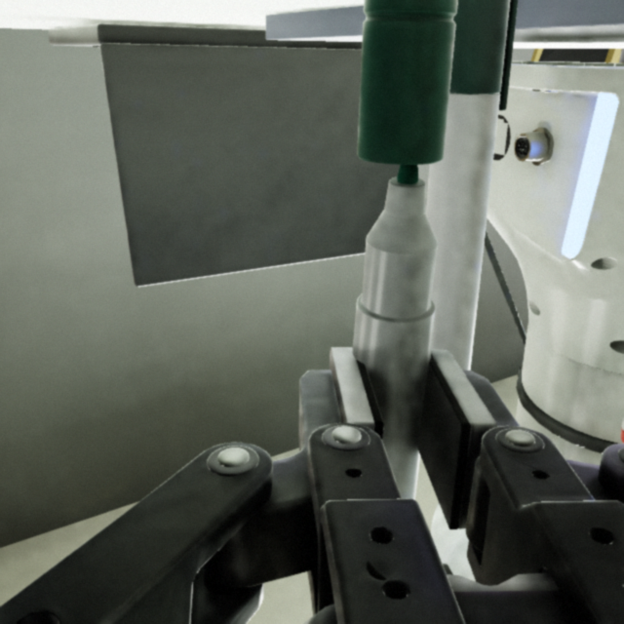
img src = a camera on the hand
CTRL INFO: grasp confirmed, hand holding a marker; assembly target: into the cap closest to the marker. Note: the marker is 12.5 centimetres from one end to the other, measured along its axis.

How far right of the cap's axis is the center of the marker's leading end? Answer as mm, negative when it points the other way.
2

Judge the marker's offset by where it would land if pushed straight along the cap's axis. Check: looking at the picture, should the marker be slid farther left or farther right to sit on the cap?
Farther left

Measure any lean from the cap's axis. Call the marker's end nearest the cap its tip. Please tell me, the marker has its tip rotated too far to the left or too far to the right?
Too far to the right.

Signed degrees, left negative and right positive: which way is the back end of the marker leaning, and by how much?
-2°

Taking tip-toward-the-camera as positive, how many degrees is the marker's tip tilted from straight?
7 degrees

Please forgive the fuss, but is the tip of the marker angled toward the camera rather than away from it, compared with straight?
Yes
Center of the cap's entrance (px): (399, 157)
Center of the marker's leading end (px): (409, 160)
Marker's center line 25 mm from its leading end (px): (398, 281)
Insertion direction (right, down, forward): [0.01, -0.94, -0.35]
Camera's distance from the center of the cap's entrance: 13.4 cm
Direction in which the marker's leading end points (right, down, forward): [0.02, -0.88, -0.47]

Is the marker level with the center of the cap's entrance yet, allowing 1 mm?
Yes
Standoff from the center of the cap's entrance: 0 mm
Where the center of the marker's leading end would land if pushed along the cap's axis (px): (409, 157)
